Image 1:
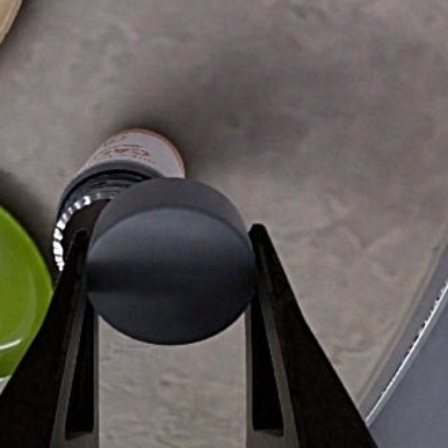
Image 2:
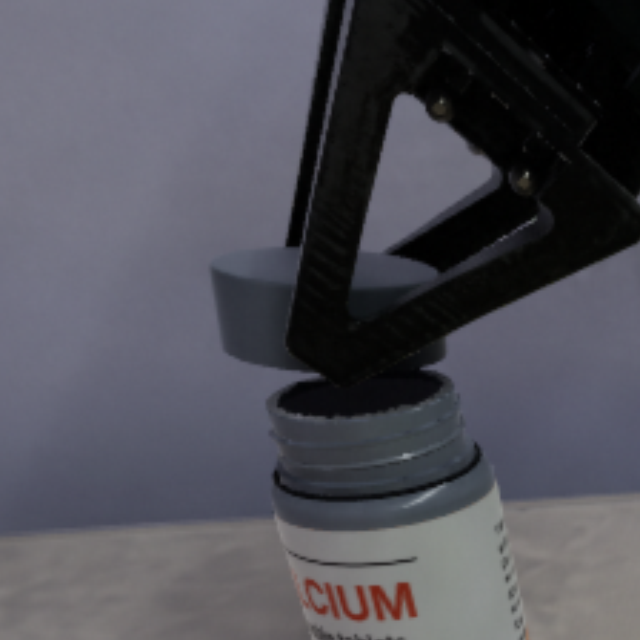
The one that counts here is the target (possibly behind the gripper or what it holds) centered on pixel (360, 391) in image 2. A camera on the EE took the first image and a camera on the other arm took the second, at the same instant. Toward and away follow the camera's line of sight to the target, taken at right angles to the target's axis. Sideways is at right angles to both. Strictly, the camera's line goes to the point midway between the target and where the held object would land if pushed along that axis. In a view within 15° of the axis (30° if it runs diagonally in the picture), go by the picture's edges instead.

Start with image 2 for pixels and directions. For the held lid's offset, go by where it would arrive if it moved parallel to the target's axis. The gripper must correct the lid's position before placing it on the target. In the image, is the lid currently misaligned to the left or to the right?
To the left

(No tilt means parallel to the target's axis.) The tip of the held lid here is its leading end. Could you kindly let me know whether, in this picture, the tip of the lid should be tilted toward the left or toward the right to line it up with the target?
The tip should be tilted toward the right.

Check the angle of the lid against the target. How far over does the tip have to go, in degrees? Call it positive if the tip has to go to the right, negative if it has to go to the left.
+8°

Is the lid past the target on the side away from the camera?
Yes

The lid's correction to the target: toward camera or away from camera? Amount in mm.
Toward camera, 19 mm.

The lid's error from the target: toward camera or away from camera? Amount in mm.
Away from camera, 19 mm.
